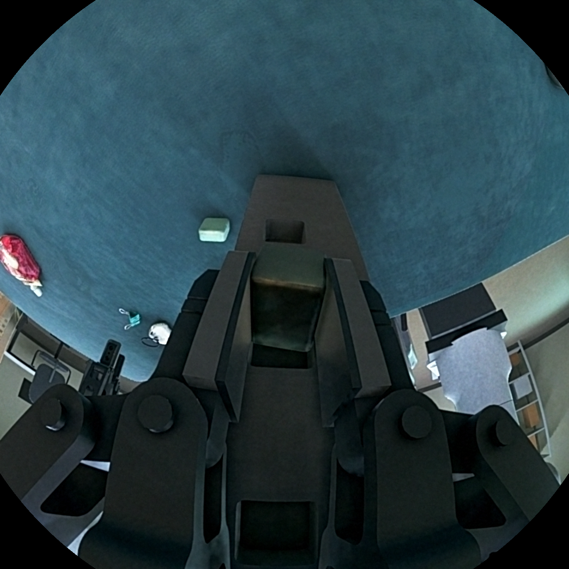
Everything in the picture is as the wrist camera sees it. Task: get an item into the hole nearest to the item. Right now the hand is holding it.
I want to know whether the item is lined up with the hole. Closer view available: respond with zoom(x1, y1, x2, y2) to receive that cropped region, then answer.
zoom(200, 230, 360, 390)
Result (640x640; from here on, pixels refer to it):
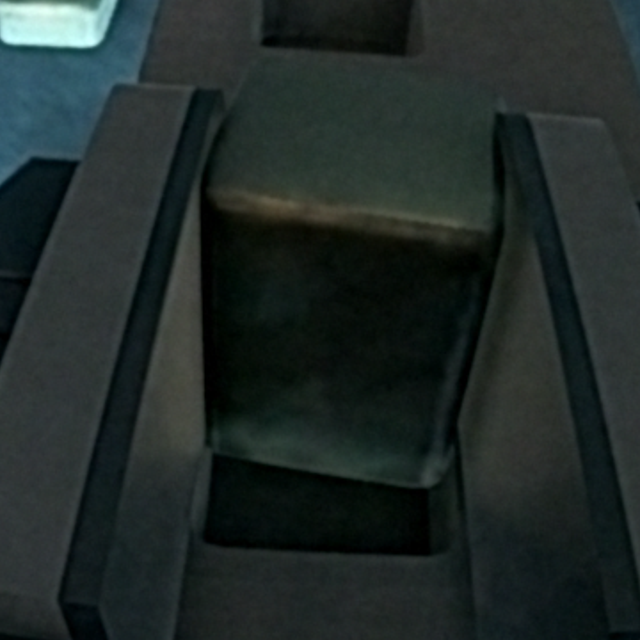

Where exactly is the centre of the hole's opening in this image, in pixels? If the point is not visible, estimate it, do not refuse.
[327, 435]

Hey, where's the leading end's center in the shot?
[334, 386]

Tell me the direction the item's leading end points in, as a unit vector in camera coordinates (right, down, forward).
[-0.08, 0.80, 0.59]

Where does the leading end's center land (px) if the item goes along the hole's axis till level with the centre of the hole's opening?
[327, 434]

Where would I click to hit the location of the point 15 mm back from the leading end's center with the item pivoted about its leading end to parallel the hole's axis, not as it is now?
[351, 262]

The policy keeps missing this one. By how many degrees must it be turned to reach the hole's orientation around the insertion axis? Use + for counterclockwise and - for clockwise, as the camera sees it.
8°

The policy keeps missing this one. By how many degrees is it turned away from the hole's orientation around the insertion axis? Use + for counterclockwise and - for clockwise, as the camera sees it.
-8°

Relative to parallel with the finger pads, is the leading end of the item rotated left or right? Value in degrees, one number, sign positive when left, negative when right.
1

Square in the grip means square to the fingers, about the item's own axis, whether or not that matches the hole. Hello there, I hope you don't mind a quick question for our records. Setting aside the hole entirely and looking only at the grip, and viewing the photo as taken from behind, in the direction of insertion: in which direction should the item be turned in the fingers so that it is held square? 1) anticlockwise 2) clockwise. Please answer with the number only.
1

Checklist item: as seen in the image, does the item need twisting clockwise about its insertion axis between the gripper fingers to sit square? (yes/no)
No

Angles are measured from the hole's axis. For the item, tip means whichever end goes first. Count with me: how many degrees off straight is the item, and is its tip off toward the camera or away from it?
11 degrees, toward the camera.

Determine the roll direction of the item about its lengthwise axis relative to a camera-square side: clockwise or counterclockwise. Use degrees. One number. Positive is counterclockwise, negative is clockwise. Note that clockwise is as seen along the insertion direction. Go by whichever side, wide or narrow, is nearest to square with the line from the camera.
-4

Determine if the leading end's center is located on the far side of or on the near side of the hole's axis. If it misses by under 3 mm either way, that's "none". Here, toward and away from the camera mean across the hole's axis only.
none
